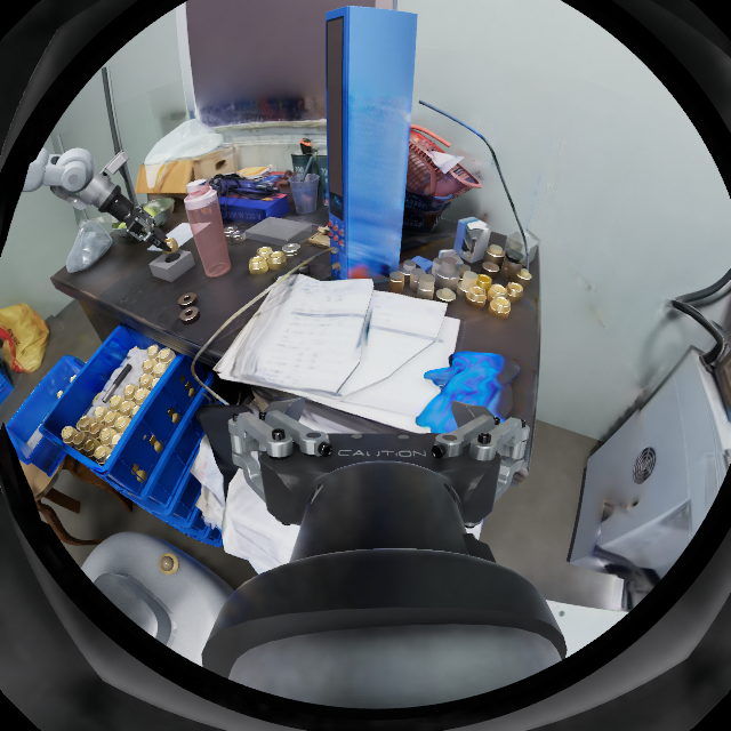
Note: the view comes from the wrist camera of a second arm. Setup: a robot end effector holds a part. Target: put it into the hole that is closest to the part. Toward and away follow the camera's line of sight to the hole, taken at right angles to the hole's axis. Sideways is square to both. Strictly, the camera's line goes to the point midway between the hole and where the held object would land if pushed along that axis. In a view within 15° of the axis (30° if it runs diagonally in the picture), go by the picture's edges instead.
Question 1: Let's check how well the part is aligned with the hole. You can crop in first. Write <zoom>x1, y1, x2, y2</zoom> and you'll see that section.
<zoom>110, 190, 230, 310</zoom>
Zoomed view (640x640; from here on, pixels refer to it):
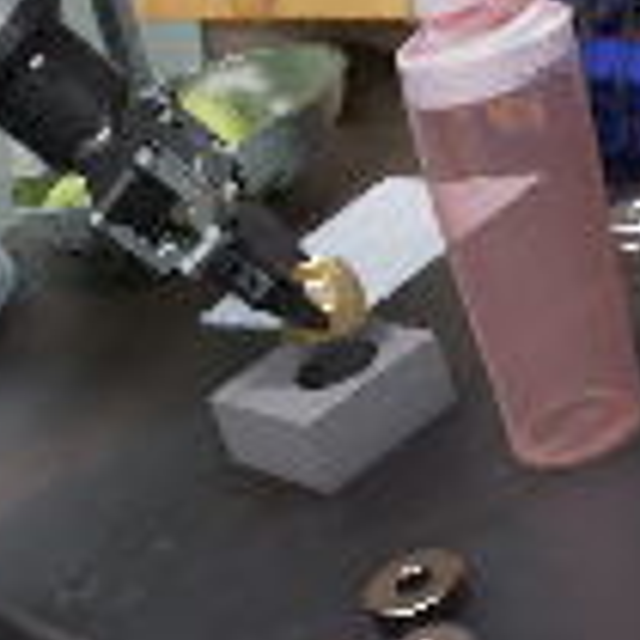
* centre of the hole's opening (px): [336, 364]
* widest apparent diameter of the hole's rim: 92 px
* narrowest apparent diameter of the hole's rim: 36 px
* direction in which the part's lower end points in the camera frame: [-0.07, 0.70, 0.71]
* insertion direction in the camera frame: [-0.01, 0.66, 0.75]
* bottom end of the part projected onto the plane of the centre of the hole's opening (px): [338, 361]

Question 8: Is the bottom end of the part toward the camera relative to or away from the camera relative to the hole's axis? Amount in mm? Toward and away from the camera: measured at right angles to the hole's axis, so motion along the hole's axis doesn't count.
Unclear from this view: somewhere between 10 mm toward and 19 mm away. I'd look again from closer, or from another side.
